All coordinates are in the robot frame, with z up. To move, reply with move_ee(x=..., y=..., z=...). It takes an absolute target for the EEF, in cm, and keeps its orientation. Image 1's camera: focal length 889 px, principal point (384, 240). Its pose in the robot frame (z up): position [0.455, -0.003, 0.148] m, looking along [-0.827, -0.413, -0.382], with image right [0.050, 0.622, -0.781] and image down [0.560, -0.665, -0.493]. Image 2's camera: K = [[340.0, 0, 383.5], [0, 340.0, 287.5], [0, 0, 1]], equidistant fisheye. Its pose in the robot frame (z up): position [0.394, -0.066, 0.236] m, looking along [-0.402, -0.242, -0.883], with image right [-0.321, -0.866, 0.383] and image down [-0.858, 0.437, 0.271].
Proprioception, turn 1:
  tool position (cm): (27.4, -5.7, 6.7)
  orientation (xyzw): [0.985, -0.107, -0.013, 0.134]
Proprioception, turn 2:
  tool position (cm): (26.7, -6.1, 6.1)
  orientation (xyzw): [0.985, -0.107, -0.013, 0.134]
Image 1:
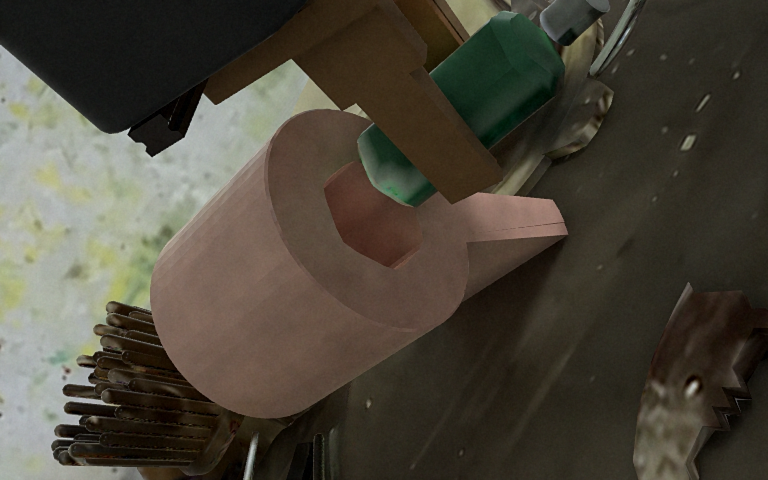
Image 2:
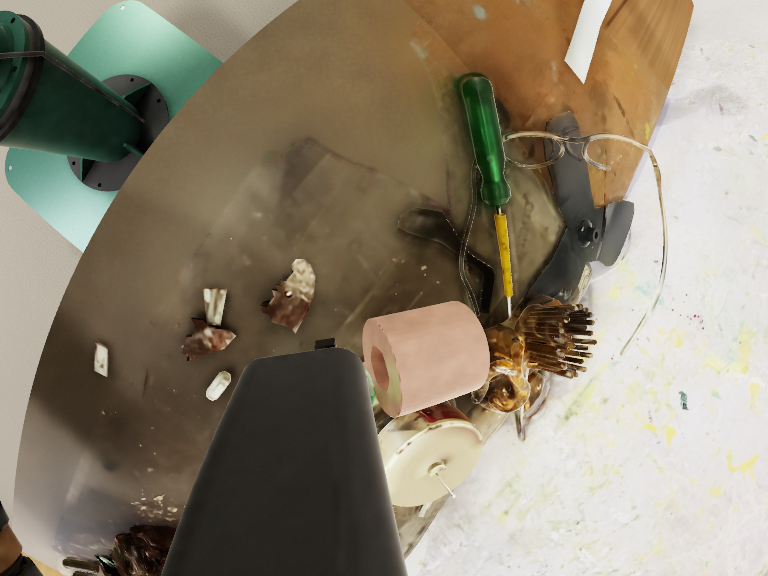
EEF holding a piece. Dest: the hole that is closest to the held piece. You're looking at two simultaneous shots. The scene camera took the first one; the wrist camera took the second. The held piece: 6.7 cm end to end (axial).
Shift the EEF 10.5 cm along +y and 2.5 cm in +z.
move_ee(x=26.7, y=4.4, z=8.6)

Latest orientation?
[0.985, -0.107, -0.013, 0.134]

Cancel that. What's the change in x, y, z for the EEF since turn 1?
(-0.7, -0.4, -0.6)
